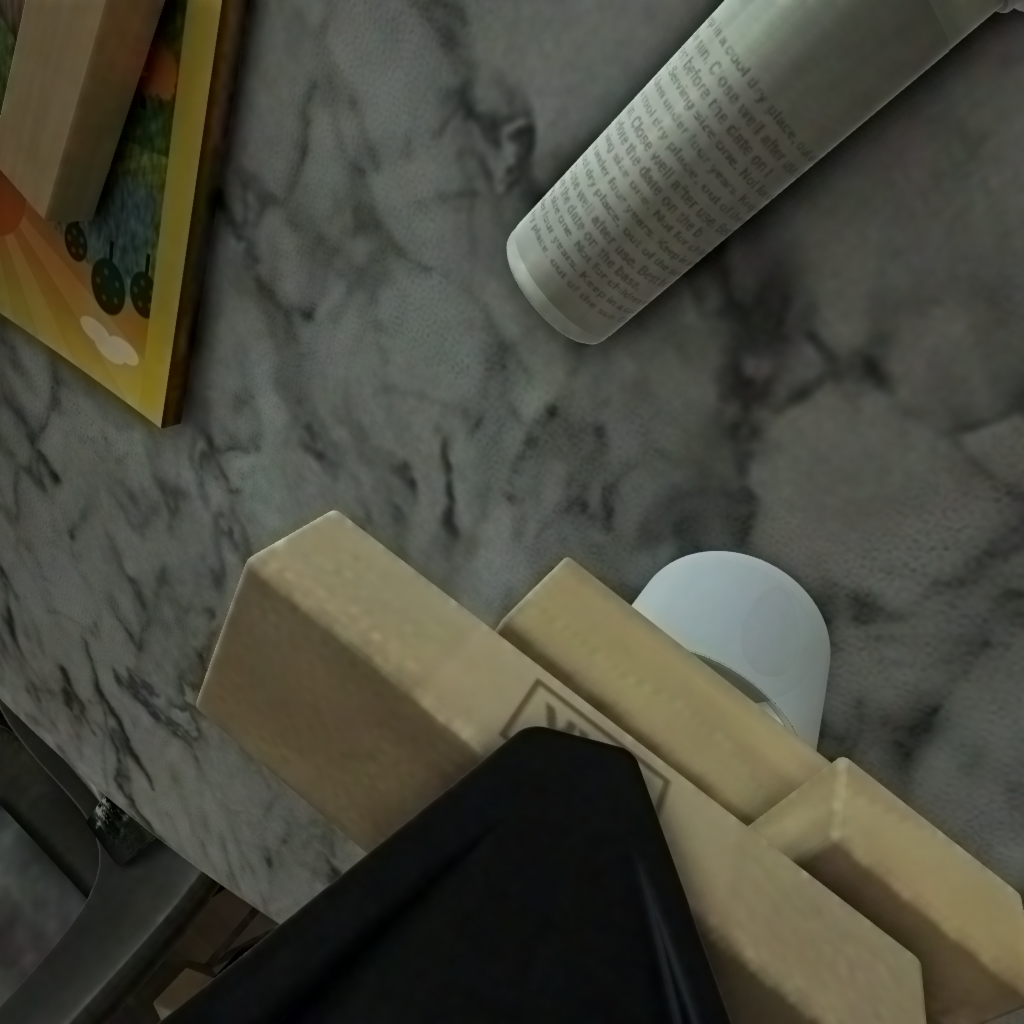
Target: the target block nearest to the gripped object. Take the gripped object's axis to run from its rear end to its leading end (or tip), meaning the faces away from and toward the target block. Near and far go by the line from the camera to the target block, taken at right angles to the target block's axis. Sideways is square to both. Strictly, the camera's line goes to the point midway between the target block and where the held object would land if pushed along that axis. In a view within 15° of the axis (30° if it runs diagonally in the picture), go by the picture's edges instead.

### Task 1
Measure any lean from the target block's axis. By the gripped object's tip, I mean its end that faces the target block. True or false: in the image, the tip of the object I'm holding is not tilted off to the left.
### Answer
False

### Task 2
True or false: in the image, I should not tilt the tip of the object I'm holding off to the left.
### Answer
True

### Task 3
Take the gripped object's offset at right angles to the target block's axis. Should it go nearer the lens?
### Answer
No
